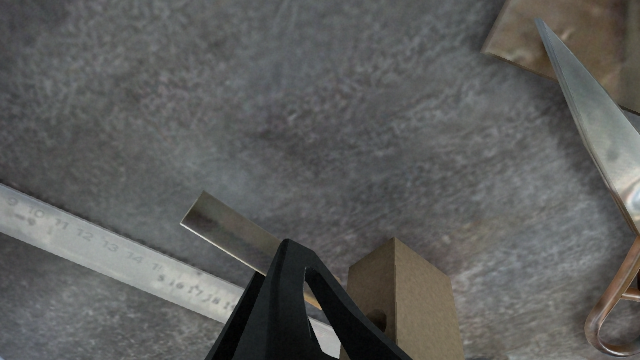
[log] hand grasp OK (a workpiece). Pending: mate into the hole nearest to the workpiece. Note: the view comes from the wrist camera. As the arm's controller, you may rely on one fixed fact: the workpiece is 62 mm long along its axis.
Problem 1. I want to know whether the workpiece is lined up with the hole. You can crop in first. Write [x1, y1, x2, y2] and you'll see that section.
[210, 160, 410, 360]
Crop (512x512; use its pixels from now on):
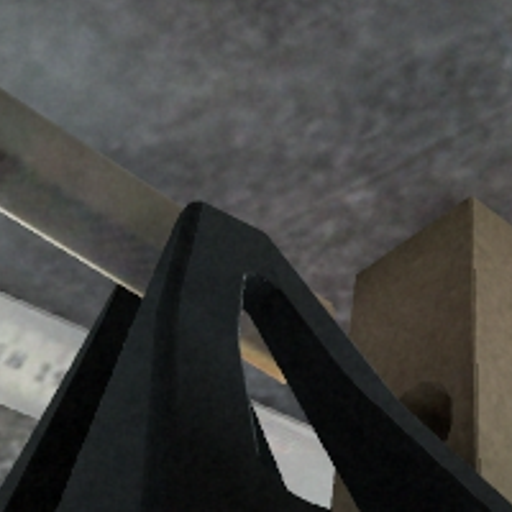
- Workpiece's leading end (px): [306, 342]
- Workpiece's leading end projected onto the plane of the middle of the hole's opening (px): [392, 397]
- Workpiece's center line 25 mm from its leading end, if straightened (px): [175, 258]

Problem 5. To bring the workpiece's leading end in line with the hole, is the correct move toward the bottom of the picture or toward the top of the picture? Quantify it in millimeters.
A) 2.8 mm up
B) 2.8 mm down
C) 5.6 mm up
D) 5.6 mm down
B

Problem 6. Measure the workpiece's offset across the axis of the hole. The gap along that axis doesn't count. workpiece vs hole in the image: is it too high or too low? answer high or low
high
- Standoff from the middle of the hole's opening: 17.8 mm
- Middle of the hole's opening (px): [412, 433]
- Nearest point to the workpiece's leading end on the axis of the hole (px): [321, 375]

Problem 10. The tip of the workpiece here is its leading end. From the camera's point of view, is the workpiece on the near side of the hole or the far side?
The far side.

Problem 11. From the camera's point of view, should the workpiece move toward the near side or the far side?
Toward the near side.
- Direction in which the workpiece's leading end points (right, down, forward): [0.78, 0.57, 0.27]
